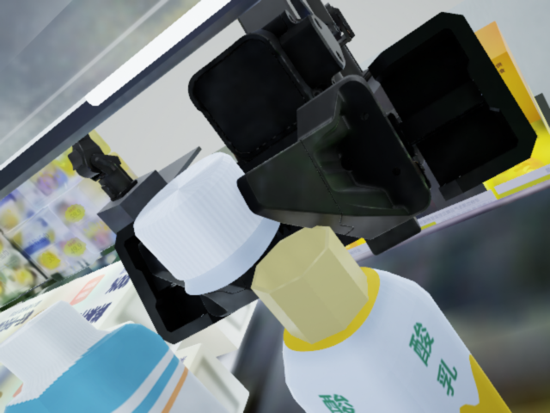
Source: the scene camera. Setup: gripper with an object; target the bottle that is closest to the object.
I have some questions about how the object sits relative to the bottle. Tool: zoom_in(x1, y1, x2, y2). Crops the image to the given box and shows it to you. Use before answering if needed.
zoom_in(130, 140, 360, 370)
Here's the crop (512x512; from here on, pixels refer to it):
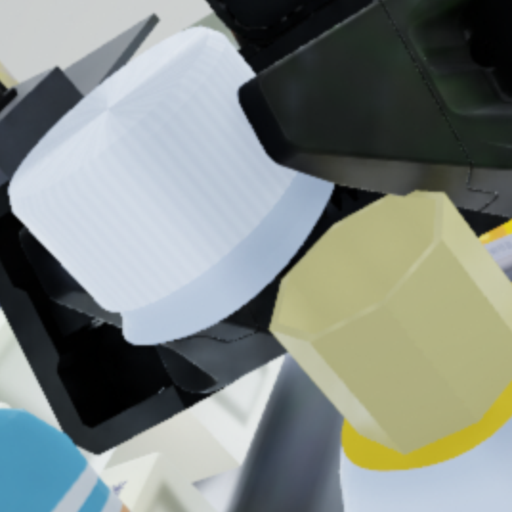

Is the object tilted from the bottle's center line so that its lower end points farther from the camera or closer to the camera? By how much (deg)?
0°

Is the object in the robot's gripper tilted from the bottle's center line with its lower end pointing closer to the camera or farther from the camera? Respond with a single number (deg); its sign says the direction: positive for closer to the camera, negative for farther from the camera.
0

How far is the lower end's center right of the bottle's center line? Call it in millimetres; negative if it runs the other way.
-12.7

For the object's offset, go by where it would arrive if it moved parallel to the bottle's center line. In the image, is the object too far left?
Yes

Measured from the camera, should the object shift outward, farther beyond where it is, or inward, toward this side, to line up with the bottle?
Inward

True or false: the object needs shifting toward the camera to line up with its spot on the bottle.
True
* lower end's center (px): [228, 247]
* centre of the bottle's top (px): [356, 261]
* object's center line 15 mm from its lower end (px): [161, 170]
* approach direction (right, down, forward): [0.58, 0.74, 0.33]
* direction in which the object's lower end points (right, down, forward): [0.59, 0.73, 0.34]
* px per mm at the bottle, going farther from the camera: 3.0
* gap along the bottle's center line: 11.7 mm
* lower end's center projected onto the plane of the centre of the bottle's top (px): [277, 305]
